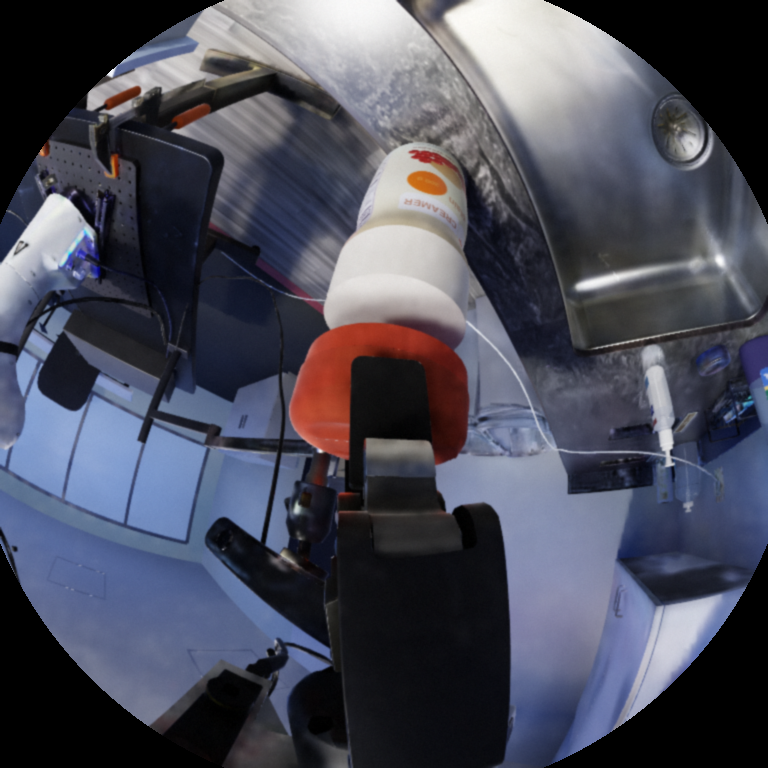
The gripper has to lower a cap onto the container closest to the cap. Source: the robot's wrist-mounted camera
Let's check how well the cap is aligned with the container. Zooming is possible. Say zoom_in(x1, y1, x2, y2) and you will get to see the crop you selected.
zoom_in(250, 170, 530, 450)
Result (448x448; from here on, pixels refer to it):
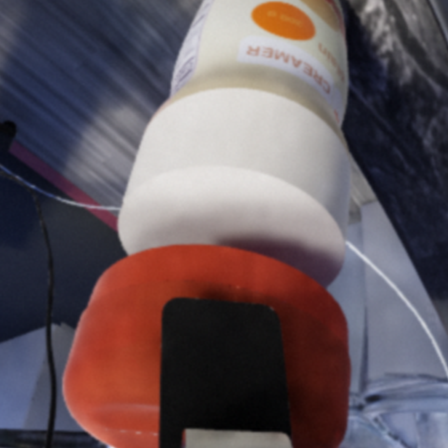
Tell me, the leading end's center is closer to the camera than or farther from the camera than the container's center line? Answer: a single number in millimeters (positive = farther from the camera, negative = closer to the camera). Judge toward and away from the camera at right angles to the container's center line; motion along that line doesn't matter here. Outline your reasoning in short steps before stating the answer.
Leading end at (218, 329), container at (229, 251)
Gap along the axis ≈ 20.5 mm
Pushed straight on, it lands at (228, 269)
Its miss has a component of 18.2 px farther from the camera
Scale that way ≈ 1.96 px/mm
Offset = 18.2 / 1.96 = 9.3 mm
So: +9.3
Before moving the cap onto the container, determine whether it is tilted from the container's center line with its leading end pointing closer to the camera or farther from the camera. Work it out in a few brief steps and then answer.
If it were straight, the cap would be seen about 63° from end-on
It's seen about 60° from end-on
Its back end leans 63 - 60 = 3° closer to the camera, so its leading end points farther from the camera
So: Farther
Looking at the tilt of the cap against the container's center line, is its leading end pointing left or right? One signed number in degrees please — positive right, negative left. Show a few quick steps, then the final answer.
Leading end at (218, 329)
10 mm back along its center line: (212, 361)
If it were straight, that would be at (212, 362)
The difference has a component of 0.0 px right
At about 3.7 px/mm, that's 0.0 / 3.7 = 0.0 mm
Its back end leans asin(0.0 / 10) = 0° that way
So: 0
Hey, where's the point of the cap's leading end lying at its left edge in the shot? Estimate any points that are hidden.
(94, 307)
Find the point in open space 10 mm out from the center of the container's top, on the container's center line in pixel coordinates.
(223, 280)
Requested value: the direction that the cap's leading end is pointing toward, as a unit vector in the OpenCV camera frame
[0.15, -0.86, 0.48]
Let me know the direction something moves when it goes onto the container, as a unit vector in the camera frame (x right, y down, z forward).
[0.16, -0.89, 0.42]
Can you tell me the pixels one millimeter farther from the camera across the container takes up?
2.1
